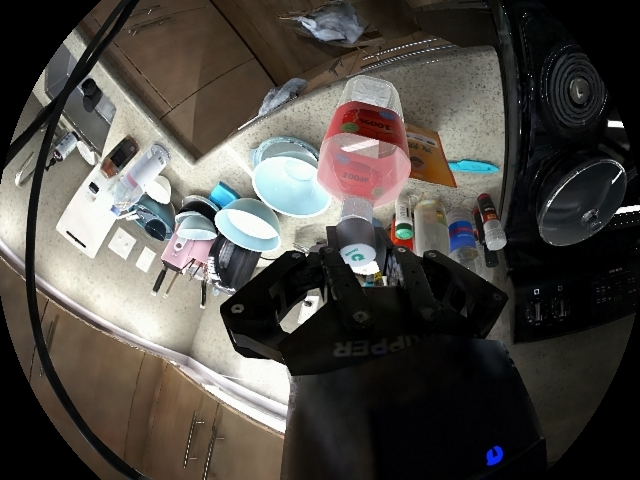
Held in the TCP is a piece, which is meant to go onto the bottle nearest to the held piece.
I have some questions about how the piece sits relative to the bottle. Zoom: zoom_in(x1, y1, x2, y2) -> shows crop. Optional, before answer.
zoom_in(290, 220, 390, 320)
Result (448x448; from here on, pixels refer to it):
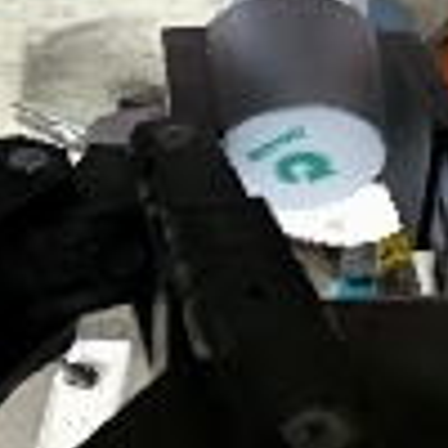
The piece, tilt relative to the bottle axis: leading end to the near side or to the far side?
far side
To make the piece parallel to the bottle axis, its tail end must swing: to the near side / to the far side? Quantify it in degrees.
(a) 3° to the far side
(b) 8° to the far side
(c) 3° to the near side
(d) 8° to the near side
b
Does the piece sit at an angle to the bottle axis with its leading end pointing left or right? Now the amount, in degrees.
left, 12°
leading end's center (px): [283, 57]
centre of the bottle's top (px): [288, 24]
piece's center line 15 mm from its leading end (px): [292, 123]
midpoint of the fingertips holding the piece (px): [285, 75]
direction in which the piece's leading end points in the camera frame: [0.00, -0.75, 0.66]
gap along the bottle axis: 7 mm
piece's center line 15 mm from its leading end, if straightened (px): [272, 129]
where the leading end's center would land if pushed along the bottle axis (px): [288, 24]
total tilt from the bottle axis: 15°
